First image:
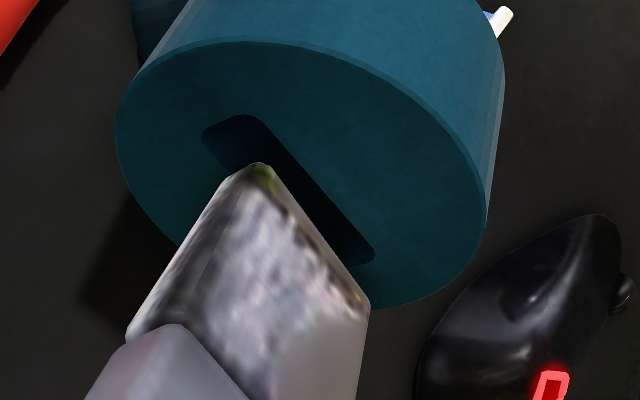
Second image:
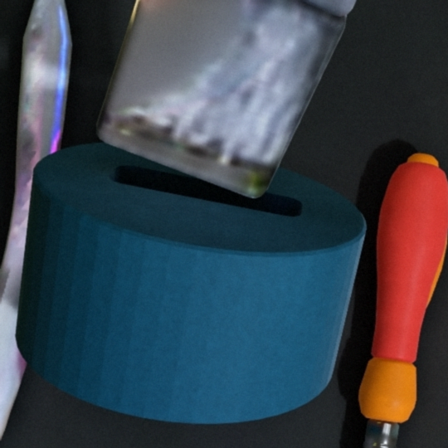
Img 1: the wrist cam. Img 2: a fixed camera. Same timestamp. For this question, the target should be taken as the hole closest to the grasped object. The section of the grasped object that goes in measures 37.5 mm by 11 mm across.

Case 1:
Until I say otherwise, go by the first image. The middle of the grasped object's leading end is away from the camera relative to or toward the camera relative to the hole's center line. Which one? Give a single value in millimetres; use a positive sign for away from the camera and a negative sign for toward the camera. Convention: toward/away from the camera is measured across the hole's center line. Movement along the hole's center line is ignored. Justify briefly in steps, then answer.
The first image: leading end at (301, 242), hole at (292, 199)
The second image: leading end at (180, 163), hole at (209, 190)
Let g be the gap along the axis, d the offset away from the first image's camera, and s the offset to the right in the first image
s ≈ 4.5 mm
In the first image it looks 6.7 mm out along the axis: 0.77 g + 0.64 d - 0.01 s = 6.7
In the second image it looks -6.8 mm across the axis (right is positive): -0.57 d - 0.82 s = -6.8
Solving: g = 4.2 mm, d = 5.5 mm
Answer: 5.5

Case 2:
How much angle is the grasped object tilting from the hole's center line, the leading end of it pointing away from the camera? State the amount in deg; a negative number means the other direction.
19

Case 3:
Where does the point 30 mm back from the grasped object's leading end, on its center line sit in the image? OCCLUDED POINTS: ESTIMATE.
(264, 348)

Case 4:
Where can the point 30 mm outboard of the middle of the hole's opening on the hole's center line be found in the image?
(238, 336)

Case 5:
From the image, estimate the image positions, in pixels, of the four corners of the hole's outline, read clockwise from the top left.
(192, 134), (250, 108), (382, 259), (325, 273)

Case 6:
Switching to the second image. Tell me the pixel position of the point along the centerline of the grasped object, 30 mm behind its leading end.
(228, 44)

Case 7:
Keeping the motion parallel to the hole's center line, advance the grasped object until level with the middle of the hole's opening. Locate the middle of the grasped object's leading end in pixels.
(177, 182)

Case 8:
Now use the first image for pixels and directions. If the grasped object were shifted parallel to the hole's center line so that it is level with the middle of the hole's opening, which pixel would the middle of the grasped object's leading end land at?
(308, 225)

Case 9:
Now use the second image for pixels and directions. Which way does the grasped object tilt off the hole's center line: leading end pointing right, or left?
Left

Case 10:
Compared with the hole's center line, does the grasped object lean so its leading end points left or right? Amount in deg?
Left, 11 deg
